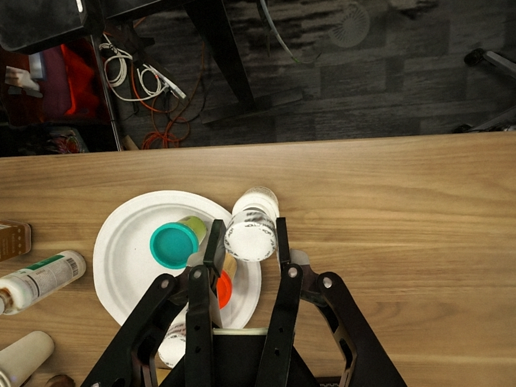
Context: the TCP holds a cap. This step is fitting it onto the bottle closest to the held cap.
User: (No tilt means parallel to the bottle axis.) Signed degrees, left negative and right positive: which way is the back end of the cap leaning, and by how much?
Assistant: +9°
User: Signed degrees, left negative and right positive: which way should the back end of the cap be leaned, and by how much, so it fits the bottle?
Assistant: -9°
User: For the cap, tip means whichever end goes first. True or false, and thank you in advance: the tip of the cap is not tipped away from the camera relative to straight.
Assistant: True
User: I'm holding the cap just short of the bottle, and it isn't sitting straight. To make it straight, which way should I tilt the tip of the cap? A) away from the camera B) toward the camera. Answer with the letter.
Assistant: A
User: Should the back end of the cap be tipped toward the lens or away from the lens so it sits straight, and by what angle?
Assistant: Toward the lens, 20°
